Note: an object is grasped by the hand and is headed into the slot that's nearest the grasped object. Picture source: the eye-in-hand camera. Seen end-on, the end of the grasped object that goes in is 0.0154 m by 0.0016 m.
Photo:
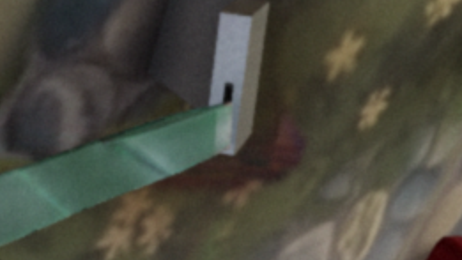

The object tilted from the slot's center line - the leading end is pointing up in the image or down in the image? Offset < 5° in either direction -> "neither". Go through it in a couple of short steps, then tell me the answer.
Leading end at (229, 125)
50 mm back along its center line: (179, 141)
If it were straight, that would be at (192, 167)
The difference has a component of 24.3 px up in the image
At about 3.48 px/mm, that's 24.3 / 3.48 = 7.0 mm
Its rear end leans asin(7.0 / 50) = 8° that way, so its leading end points down in the image
So: Down
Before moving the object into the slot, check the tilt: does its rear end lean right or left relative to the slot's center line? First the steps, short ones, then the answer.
Leading end at (229, 125)
50 mm back along its center line: (179, 141)
If it were straight, that would be at (192, 167)
The difference has a component of 14.6 px left
At about 3.53 px/mm, that's 14.6 / 3.53 = 4.1 mm
Its rear end leans asin(4.1 / 50) = 5° that way, so its leading end points right
So: Left
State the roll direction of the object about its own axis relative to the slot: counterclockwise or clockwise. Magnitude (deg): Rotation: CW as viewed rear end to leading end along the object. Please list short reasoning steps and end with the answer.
Across its leading end, its midline runs from (227, 149) to (230, 101)
Matched to the slot, that would run from (225, 148) to (233, 101)
So it's rolled about 6° counterclockwise
So: 6° counterclockwise
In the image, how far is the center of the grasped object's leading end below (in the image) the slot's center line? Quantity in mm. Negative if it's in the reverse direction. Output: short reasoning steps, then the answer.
Leading end at (229, 125), slot at (225, 111)
Gap along the axis ≈ 1.3 mm
Pushed straight in, it lands at (230, 124)
Its miss has a component of 12.5 px down in the image
Scale that way ≈ 3.09 px/mm
Offset = 12.5 / 3.09 = 4.0 mm
So: 4.0
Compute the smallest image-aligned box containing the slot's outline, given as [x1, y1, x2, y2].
[219, 86, 232, 136]
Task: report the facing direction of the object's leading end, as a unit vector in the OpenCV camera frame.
[0.40, -0.16, 0.90]
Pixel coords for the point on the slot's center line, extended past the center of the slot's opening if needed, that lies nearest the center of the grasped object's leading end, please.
(225, 112)
